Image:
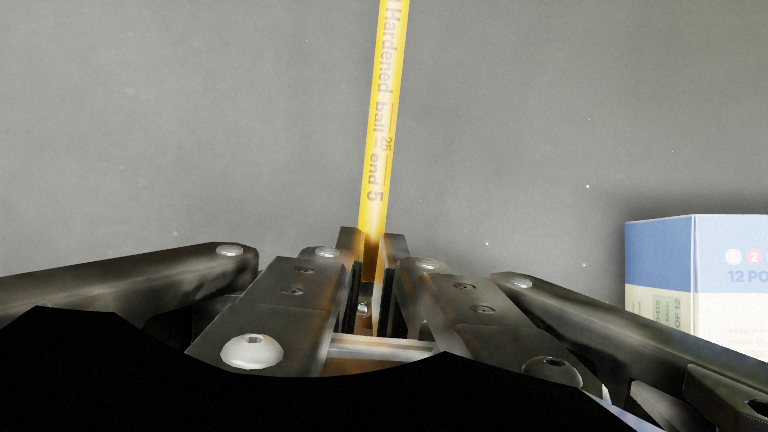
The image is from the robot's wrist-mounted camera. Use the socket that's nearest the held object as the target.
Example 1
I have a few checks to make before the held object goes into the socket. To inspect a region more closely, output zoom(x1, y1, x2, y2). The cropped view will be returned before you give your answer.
zoom(290, 220, 430, 360)
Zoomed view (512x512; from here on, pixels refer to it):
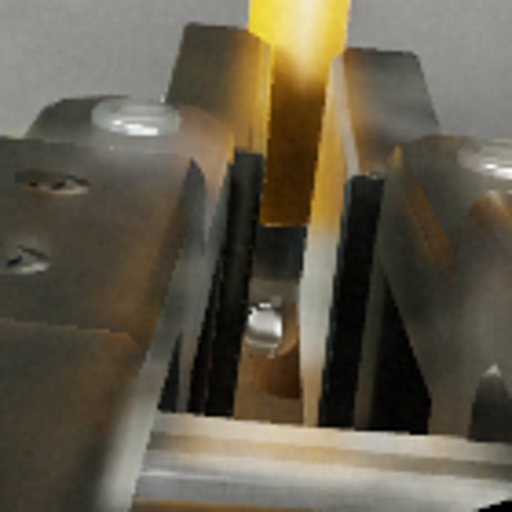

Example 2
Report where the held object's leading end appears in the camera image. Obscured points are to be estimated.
[264, 348]

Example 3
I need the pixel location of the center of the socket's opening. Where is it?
[307, 365]

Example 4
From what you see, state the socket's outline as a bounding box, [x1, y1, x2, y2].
[248, 332, 366, 399]

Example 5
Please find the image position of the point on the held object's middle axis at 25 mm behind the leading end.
[294, 43]

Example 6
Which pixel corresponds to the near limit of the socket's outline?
[310, 399]

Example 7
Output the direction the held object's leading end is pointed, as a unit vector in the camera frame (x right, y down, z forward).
[-0.10, 0.98, 0.16]

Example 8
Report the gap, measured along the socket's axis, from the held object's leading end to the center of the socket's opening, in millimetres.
1.5 mm

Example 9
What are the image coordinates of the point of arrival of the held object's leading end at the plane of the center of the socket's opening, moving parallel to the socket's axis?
[265, 364]

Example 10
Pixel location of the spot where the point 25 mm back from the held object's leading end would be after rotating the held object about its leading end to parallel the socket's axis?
[237, 63]

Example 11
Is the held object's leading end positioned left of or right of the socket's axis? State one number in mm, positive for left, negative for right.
3.3

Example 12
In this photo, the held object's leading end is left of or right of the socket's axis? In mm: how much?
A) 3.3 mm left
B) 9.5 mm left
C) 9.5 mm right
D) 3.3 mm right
A

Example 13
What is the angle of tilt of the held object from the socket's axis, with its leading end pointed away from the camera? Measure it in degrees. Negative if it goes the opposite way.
-12

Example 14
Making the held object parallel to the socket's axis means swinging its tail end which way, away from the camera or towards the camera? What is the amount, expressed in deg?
towards, 12 degrees

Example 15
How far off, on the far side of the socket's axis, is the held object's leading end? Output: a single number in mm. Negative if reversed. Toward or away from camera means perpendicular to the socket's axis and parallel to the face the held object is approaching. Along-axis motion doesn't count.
0.6

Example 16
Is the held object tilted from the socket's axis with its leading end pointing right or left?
left

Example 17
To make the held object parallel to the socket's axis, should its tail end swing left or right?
left
